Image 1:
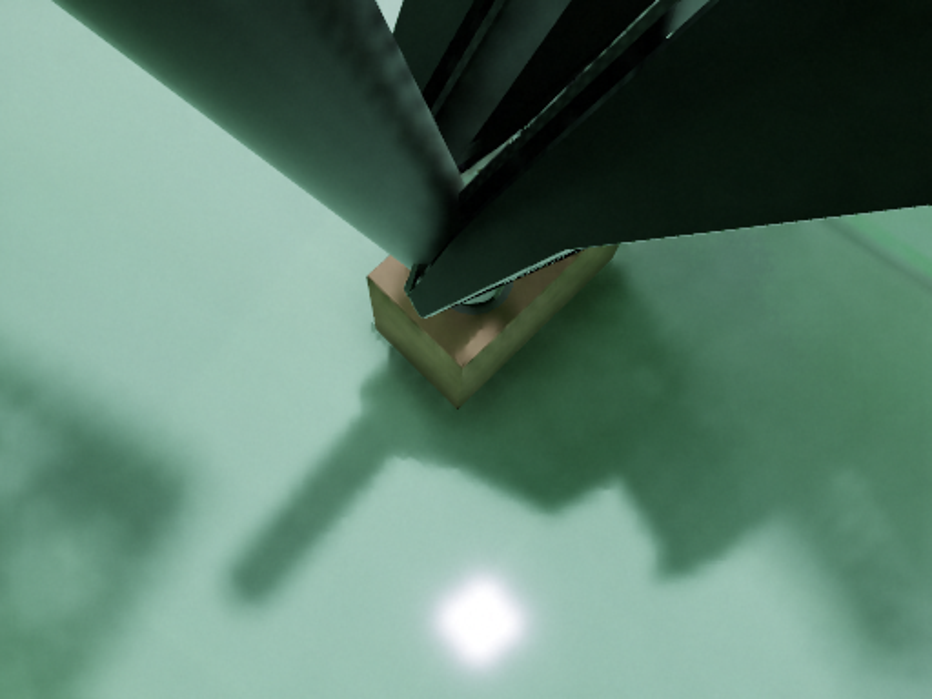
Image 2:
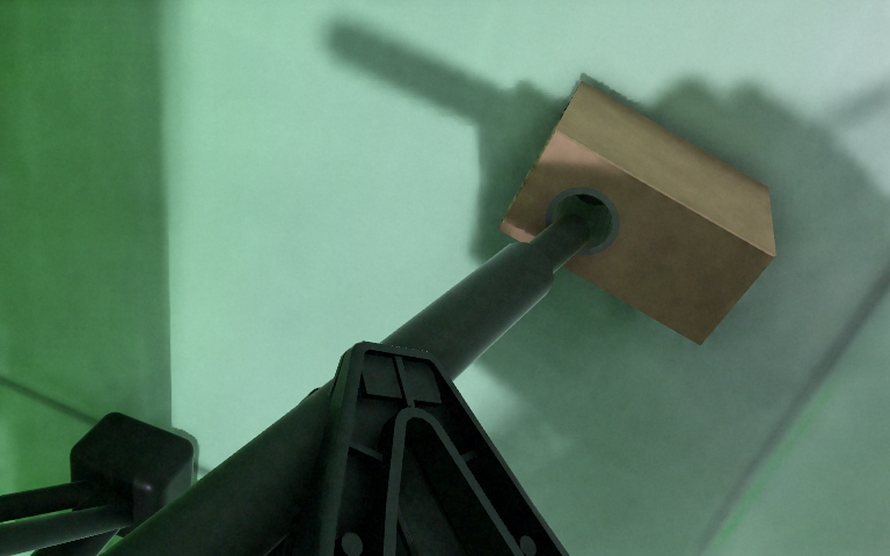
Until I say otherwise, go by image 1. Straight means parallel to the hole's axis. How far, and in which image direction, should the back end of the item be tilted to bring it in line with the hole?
5.5° to the right
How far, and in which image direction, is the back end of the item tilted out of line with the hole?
5.5° to the left
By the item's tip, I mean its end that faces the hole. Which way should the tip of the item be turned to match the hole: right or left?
Left
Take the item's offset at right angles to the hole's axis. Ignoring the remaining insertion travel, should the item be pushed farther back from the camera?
Yes.
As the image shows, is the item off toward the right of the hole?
Yes
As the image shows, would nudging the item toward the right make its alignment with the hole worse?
Yes
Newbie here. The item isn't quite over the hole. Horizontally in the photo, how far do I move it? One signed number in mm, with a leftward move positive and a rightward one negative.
+1.1 mm
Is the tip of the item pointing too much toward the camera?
No
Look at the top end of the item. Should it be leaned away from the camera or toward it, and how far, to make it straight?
Away from the camera, 13.9 degrees
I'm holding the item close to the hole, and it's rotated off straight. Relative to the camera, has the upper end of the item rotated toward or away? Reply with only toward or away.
toward
